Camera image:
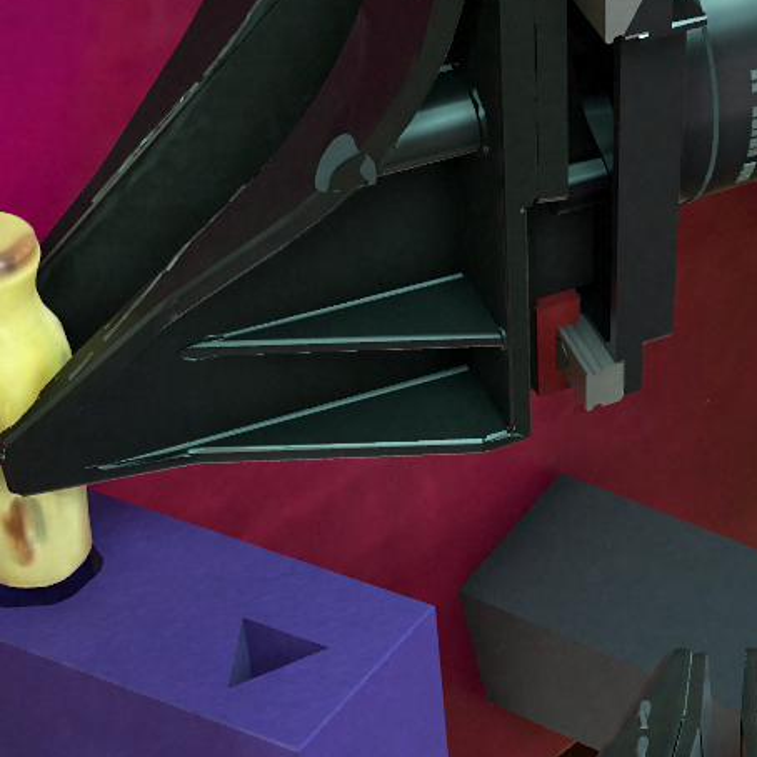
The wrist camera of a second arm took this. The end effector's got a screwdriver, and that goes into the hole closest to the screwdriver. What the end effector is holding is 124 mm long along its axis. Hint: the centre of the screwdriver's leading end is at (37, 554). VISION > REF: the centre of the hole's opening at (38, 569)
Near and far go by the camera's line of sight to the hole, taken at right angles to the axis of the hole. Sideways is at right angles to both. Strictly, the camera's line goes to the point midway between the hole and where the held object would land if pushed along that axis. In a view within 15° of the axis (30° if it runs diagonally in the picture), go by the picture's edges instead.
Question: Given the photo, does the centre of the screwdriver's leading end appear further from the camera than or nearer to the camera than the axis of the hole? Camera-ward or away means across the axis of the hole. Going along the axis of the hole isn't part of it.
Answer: nearer
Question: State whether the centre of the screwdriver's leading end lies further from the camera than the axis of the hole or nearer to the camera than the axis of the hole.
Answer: nearer
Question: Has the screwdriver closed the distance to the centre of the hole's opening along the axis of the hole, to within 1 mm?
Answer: no
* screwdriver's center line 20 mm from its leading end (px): (21, 468)
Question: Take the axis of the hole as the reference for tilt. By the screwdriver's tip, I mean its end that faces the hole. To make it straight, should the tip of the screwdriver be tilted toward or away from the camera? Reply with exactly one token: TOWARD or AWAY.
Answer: TOWARD
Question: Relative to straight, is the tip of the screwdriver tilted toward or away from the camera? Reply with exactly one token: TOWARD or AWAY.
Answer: AWAY
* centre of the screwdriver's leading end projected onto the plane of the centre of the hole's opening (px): (44, 585)
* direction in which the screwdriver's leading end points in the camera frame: [-0.14, 0.77, 0.63]
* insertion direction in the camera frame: [-0.05, 0.84, 0.54]
